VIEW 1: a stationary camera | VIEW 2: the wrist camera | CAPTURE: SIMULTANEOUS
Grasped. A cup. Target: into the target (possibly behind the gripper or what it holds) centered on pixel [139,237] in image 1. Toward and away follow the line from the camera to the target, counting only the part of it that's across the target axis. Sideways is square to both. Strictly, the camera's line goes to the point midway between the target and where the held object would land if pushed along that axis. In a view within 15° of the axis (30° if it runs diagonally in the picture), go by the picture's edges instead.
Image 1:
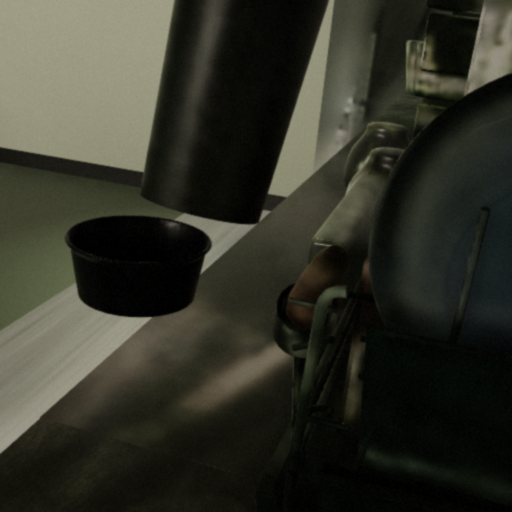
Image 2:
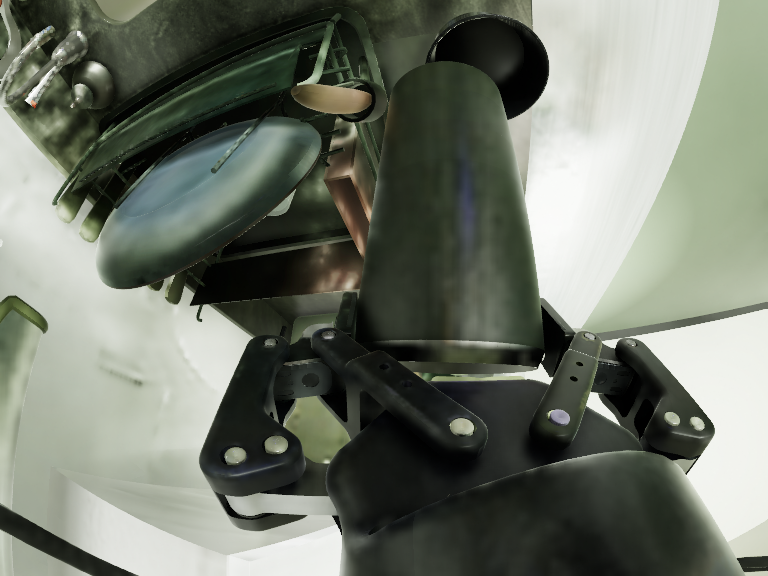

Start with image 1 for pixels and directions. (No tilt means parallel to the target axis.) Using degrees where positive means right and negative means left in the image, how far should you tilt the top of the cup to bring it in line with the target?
-9.7°
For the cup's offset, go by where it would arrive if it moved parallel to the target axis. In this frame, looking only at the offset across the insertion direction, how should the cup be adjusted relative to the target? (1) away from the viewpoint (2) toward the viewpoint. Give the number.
1
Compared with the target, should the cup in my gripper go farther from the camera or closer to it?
It should go farther from the camera.
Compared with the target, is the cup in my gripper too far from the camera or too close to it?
It's too close to the camera.
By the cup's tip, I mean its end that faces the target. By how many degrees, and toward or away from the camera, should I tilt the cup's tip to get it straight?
8.7 degrees, away from the camera.
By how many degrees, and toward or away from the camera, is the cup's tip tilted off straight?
8.7 degrees, toward the camera.
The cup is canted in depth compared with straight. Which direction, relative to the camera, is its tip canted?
Toward the camera
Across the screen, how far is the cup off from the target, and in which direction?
34 mm to the right
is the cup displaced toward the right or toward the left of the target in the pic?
toward the right
